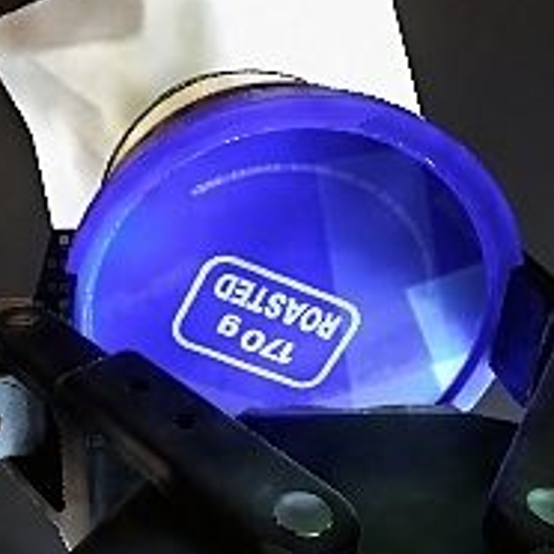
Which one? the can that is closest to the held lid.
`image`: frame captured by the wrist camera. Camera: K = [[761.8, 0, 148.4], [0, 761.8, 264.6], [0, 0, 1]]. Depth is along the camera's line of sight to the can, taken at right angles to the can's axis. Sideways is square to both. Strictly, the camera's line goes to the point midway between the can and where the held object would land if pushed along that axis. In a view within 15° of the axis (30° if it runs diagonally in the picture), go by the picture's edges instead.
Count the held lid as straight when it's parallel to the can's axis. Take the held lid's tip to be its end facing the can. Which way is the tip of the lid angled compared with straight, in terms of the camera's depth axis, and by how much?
Toward the camera, 11.3°
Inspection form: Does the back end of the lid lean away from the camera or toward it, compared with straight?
The back end leans 11.3° away from the camera.
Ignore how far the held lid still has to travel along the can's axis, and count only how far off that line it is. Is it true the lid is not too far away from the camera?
No
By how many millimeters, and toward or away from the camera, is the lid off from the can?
1.2 mm away from the camera.
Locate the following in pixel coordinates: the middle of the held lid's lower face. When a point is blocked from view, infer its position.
(283, 305)
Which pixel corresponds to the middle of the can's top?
(271, 274)
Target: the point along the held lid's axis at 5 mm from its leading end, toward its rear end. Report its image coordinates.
(288, 318)
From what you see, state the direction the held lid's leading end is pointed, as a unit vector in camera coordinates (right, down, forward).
[-0.02, -0.45, 0.89]
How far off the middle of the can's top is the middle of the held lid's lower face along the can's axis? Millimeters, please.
17.2 mm
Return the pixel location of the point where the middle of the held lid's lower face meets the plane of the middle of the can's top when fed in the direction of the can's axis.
(271, 279)
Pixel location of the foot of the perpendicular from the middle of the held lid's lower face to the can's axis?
(283, 298)
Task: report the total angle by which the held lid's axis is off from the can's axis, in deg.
11.7°
